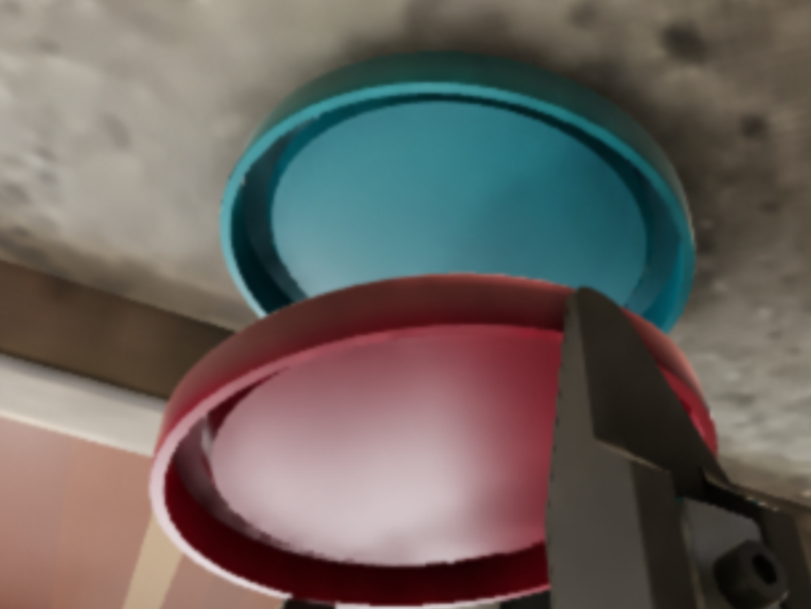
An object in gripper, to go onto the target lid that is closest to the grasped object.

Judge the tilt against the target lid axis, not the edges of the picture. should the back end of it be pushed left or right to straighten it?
left
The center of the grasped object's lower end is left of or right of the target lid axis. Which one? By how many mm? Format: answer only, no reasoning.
Right, 0.9 mm
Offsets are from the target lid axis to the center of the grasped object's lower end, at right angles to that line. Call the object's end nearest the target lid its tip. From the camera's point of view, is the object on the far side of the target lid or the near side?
The far side
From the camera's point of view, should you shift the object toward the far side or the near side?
The near side
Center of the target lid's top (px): (453, 275)
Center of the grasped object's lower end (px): (435, 447)
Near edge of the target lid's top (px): (479, 83)
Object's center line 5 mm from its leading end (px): (438, 476)
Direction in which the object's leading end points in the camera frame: [-0.09, -0.78, 0.62]
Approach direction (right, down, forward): [0.10, -0.79, 0.61]
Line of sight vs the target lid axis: 49°
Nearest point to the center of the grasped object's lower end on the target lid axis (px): (430, 442)
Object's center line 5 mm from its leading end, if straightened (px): (431, 476)
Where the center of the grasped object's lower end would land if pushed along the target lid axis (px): (458, 281)
